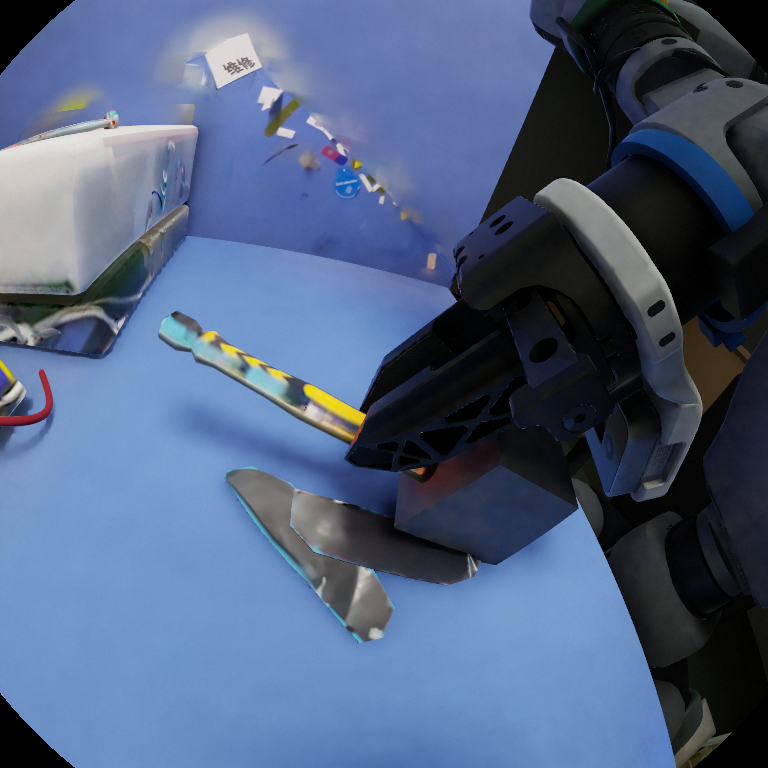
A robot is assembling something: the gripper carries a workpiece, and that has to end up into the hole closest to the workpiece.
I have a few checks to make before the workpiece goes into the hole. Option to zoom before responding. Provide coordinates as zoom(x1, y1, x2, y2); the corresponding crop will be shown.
zoom(220, 310, 460, 550)
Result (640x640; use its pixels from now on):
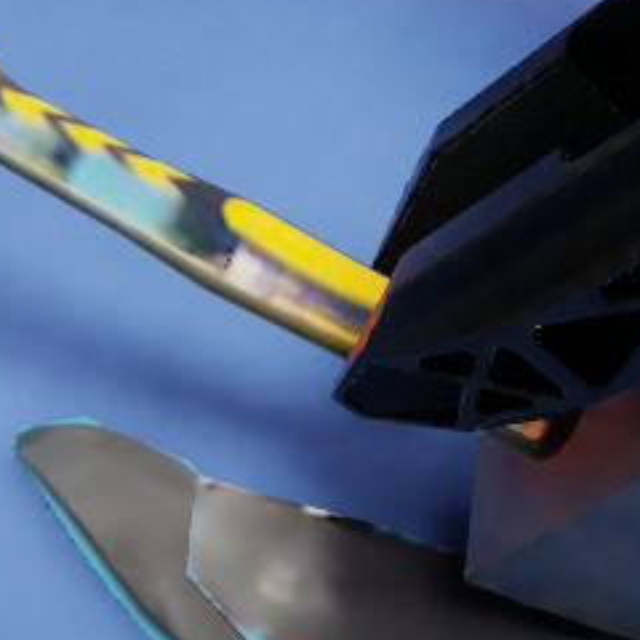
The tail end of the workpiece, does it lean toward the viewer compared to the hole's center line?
No
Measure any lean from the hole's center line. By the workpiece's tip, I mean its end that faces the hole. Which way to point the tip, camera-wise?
Away from the camera.
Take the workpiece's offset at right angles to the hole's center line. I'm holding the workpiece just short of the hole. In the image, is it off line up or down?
down
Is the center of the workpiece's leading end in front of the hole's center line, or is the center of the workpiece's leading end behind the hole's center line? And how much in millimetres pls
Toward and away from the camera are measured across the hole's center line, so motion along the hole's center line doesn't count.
2 mm behind
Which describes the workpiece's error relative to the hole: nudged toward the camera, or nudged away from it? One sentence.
It's nudged away from the camera.
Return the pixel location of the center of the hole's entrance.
(553, 398)
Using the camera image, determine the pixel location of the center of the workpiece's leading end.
(536, 403)
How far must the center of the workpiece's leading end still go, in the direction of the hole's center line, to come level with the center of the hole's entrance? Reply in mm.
1 mm
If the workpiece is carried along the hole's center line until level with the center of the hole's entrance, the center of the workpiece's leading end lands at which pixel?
(541, 406)
